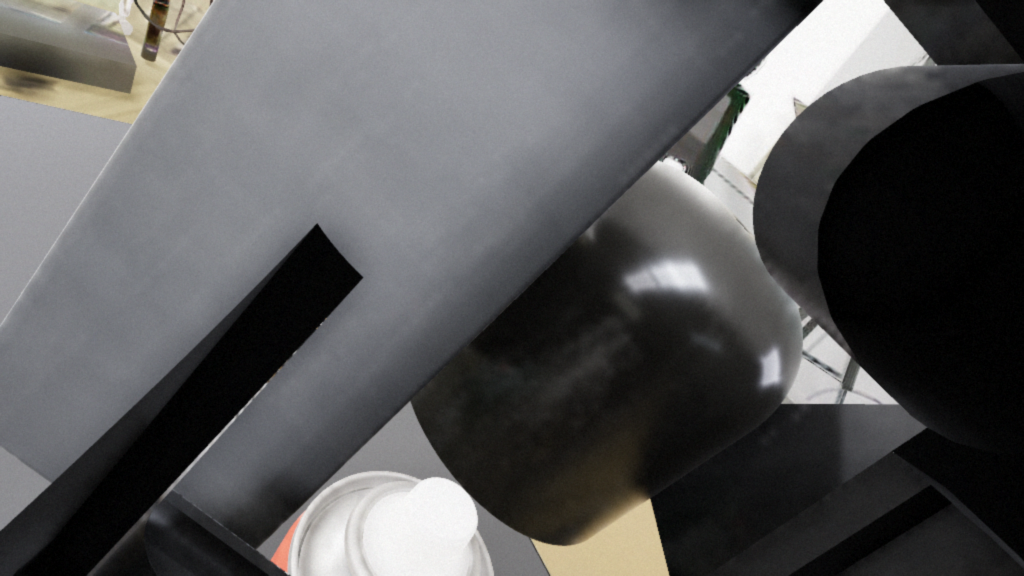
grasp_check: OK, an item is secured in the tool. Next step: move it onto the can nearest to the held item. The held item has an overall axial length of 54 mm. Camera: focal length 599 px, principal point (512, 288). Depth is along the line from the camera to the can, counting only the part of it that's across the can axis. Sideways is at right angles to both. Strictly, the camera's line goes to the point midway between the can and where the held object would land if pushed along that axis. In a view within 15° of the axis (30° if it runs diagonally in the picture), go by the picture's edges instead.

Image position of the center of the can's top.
(446, 508)

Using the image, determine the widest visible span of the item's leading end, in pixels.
282 px

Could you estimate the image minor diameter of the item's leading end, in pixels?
144 px

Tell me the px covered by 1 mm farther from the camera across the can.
3.6

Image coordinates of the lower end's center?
(512, 412)

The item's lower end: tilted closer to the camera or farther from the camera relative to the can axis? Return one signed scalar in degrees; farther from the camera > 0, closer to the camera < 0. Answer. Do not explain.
-6

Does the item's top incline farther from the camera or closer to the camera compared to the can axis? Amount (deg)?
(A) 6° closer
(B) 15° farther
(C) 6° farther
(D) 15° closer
C

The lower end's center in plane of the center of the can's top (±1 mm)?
no

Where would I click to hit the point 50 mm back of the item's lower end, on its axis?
(724, 239)

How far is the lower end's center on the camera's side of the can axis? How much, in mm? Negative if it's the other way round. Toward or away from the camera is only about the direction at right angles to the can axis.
-0.2

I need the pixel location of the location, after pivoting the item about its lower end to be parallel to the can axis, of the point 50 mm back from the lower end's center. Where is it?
(676, 204)

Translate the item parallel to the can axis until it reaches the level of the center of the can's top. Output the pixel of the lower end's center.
(441, 502)

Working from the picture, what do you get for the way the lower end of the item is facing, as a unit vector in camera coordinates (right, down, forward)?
[-0.67, 0.63, 0.38]

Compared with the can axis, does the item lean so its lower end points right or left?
left

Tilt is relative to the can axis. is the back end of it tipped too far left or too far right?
right
